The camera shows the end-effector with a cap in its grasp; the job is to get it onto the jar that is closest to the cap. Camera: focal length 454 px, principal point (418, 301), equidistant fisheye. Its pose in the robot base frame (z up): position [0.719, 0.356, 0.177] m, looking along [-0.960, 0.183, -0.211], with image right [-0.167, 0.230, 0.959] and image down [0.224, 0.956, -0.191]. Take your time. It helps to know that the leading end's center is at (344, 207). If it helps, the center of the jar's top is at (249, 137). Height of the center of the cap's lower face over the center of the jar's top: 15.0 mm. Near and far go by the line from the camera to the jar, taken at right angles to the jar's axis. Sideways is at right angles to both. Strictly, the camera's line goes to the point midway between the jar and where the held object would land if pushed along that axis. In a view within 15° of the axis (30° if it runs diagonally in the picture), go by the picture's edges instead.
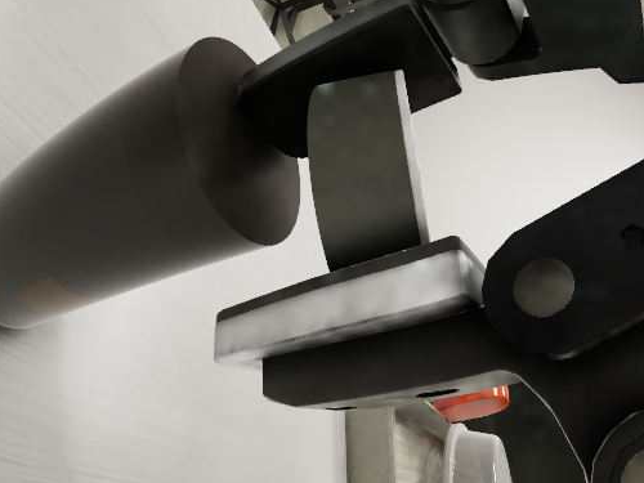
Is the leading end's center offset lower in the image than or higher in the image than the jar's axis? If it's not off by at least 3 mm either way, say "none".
lower
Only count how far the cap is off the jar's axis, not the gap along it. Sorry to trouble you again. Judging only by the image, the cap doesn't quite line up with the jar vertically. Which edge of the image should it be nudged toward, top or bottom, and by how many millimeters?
Top, 16.7 mm
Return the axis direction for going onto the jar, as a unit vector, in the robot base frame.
[0.00, 0.00, -1.00]
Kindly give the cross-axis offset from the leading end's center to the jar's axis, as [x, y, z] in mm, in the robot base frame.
[-1.5, -17.2, 0.0]
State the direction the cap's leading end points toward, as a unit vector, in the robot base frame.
[0.15, -0.07, -0.99]
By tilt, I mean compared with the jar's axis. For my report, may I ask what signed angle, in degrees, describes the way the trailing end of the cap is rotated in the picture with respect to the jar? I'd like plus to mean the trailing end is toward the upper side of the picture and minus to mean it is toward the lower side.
-6°
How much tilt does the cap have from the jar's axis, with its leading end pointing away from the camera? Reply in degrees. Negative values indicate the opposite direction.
-8
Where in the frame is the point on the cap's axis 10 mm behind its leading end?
(405, 196)
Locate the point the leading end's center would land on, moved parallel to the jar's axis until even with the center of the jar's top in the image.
(267, 229)
